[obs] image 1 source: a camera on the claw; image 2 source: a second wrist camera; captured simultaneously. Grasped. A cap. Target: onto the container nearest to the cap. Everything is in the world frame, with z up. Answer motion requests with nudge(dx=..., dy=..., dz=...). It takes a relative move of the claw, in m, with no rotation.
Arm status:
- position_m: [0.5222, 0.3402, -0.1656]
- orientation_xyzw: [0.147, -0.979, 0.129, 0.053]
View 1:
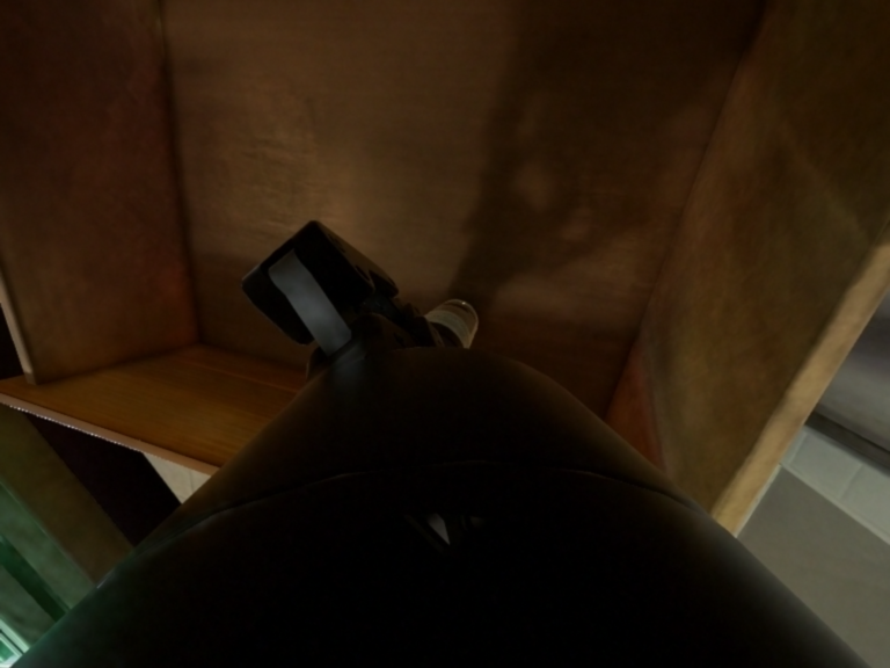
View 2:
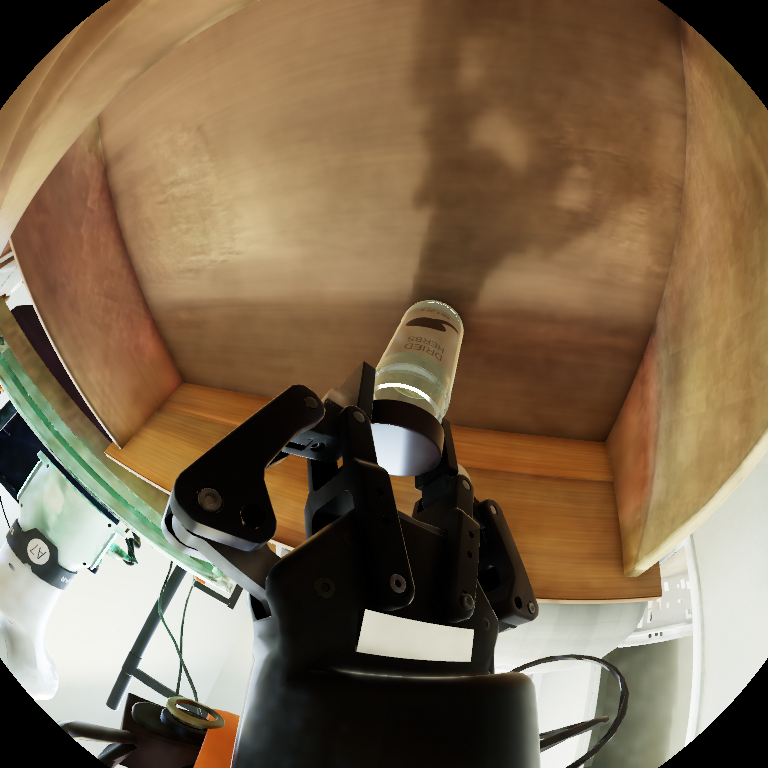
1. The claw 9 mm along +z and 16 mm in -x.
nudge(dx=-0.0160, dy=0.0000, dz=0.0090)
